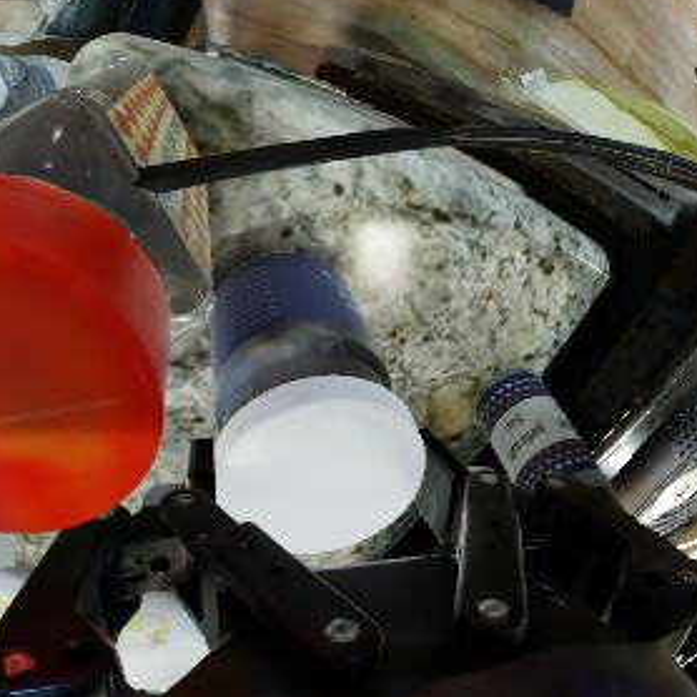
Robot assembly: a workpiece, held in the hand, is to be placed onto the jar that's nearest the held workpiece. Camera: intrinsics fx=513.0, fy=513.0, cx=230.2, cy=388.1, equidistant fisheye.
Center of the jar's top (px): (312, 442)
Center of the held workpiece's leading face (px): (316, 463)
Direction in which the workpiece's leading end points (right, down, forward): [-0.03, -0.57, 0.82]
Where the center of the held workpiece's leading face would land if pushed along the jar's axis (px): (309, 435)
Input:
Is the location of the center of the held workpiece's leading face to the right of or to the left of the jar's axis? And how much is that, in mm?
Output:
0 mm
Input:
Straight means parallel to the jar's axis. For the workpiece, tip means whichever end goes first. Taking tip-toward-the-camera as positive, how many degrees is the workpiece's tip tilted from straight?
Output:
-7 degrees
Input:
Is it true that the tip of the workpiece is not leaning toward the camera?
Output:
Yes
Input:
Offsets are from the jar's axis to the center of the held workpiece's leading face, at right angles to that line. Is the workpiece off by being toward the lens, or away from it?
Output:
Toward the lens, 4 mm.
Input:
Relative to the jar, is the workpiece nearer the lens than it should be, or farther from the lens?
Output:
Nearer
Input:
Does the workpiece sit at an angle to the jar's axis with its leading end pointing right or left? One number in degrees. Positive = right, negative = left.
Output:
0
